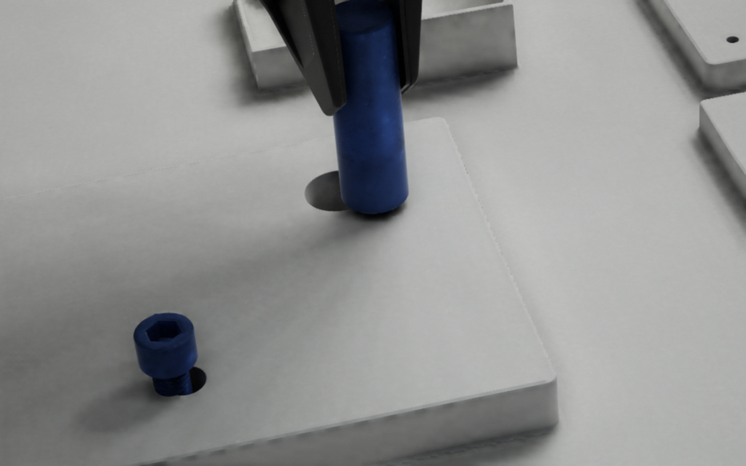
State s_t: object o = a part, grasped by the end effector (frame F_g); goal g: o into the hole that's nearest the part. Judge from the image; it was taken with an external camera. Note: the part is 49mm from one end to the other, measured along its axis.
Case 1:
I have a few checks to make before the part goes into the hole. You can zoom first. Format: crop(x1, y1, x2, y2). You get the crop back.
crop(260, 10, 590, 340)
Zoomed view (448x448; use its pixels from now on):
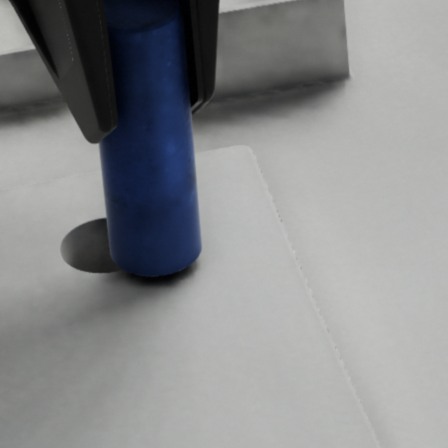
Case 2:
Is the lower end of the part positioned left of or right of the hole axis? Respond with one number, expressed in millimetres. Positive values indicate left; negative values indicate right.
-8.4
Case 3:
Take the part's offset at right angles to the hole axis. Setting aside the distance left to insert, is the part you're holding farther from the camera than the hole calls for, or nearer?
Nearer
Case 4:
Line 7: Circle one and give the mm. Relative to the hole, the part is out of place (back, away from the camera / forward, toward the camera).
Forward, toward the camera, 6.8 mm
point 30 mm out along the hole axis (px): (87,99)
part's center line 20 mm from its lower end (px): (147,155)
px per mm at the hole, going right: 5.7
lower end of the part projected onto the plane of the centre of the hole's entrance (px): (157,260)
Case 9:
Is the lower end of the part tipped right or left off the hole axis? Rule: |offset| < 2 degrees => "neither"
neither
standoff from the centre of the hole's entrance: 1.8 mm
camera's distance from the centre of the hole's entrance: 43.2 cm
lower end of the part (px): (156,251)
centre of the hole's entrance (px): (106,244)
